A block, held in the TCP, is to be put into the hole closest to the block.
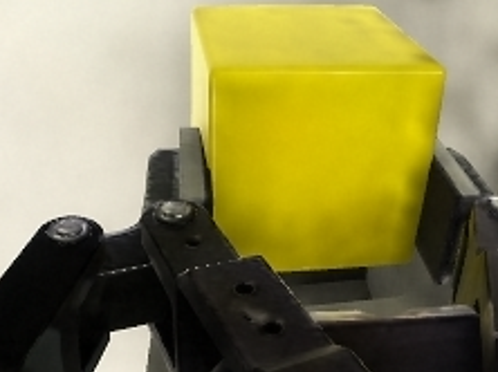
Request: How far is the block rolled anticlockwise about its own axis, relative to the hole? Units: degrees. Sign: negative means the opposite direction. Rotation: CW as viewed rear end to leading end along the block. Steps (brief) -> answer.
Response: Across its leading end, its midline runs from (198, 220) to (383, 211)
Matched to the hole, that would run from (197, 215) to (385, 216)
So it's rolled about 6° anticlockwise
=> 6

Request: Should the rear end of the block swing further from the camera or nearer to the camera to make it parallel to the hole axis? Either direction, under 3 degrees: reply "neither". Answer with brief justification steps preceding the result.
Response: Leading end at (293, 216)
30 mm back along its center line: (302, 110)
If it were straight, that would be at (287, 108)
The difference has a component of 2.0 px nearer to the camera
At about 1.5 px/mm, that's 2.0 / 1.5 = 1.3 mm
Its rear end leans asin(1.3 / 30) = 2° that way, so its leading end points further from the camera
=> neither

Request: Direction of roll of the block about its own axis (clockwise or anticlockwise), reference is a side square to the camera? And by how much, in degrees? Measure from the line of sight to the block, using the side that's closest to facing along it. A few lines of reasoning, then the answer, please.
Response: Across its leading end, its midline runs from (198, 220) to (383, 211)
Square to the camera, that would run from (199, 207) to (387, 224)
So it's rolled about 14° anticlockwise
=> 14 degrees anticlockwise

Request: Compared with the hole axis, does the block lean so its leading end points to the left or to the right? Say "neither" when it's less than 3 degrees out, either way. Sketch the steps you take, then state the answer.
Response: Leading end at (293, 216)
30 mm back along its center line: (302, 110)
If it were straight, that would be at (287, 108)
The difference has a component of 14.3 px to the right
At about 4.14 px/mm, that's 14.3 / 4.14 = 3.5 mm
Its rear end leans asin(3.5 / 30) = 7° that way, so its leading end points to the left
=> left

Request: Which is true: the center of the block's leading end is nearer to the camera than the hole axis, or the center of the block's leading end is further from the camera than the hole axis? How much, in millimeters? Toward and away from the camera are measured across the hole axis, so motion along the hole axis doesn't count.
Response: 3.5 mm nearer

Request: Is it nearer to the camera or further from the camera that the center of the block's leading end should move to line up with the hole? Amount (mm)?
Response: 3.5 mm further

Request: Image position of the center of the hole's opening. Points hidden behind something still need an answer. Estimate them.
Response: (293, 251)

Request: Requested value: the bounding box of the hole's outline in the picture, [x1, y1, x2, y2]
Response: [198, 199, 406, 314]

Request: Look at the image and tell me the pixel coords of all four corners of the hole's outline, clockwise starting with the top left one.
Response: (202, 213), (367, 199), (406, 295), (198, 314)

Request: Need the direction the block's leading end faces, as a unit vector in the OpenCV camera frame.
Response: [0.02, 0.90, 0.44]

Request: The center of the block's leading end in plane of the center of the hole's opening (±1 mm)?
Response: no

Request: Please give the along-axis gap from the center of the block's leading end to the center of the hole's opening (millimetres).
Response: 12.9

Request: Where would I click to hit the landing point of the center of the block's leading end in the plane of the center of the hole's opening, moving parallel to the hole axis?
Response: (294, 258)
